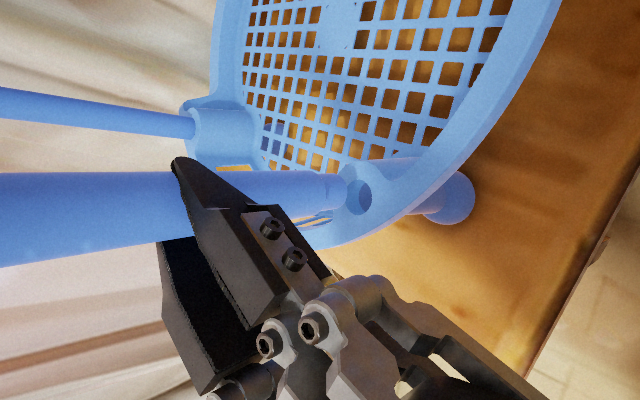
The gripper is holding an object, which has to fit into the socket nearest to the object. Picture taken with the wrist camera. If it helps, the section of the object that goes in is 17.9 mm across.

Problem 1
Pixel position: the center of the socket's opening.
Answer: (357, 197)
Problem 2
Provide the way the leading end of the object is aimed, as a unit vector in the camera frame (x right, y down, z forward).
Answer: [0.62, -0.07, 0.78]
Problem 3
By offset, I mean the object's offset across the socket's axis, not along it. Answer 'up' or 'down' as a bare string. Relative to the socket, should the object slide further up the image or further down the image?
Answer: down
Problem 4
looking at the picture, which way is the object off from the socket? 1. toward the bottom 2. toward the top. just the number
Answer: 2
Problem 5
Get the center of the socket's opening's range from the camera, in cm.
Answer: 18.9 cm
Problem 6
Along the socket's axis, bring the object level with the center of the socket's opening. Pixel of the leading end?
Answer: (354, 191)
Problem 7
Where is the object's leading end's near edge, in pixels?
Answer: (348, 190)
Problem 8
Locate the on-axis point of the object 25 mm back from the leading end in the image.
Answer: (300, 194)
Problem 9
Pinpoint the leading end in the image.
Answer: (333, 191)
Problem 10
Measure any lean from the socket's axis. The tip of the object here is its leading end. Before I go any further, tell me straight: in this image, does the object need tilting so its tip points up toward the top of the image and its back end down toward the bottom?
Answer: No
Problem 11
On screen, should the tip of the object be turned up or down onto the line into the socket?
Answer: down
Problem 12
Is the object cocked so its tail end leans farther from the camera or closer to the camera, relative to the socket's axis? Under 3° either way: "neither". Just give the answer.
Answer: Closer
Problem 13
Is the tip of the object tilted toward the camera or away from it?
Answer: away
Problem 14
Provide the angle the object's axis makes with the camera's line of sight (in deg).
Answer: 36
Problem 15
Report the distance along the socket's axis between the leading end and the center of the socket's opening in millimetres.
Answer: 16 mm
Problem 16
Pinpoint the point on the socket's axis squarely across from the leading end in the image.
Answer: (336, 197)
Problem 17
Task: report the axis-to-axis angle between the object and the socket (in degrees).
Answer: 8
